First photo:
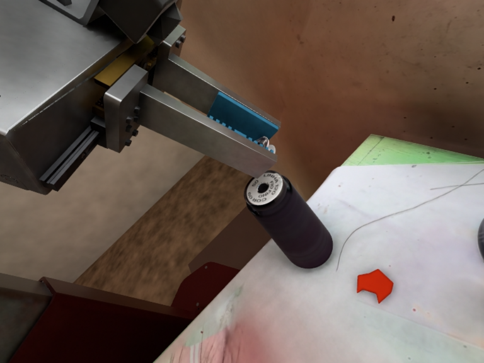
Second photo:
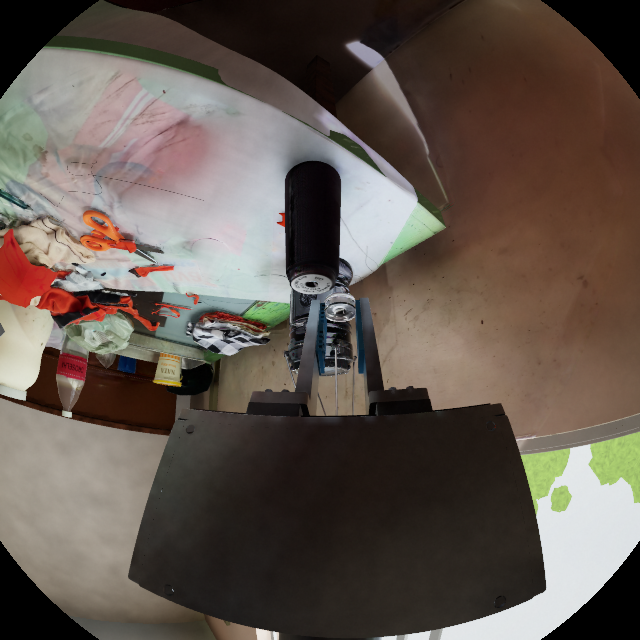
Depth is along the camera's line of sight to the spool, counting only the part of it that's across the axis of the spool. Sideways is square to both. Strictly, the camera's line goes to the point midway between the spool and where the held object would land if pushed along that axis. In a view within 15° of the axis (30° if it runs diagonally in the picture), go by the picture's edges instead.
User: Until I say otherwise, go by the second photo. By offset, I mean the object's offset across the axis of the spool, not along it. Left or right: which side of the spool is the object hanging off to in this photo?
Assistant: right
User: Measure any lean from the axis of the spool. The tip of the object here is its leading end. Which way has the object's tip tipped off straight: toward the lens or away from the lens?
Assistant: Away from the lens, by 12°.
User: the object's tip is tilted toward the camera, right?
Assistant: no
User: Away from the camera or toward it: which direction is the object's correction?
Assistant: Toward the camera.
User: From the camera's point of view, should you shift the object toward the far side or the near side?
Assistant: The near side
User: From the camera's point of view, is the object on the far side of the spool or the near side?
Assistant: The far side
